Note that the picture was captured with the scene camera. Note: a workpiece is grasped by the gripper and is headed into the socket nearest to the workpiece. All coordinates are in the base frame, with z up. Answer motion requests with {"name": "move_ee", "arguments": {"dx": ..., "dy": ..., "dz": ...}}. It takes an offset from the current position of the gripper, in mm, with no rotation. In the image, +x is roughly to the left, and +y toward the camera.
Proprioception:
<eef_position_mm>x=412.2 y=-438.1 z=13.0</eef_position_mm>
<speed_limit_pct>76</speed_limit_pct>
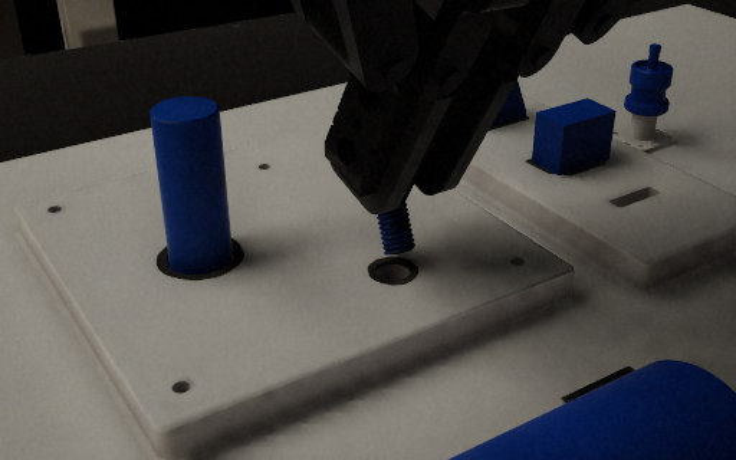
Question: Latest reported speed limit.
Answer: 76%
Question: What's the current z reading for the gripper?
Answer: 13.0
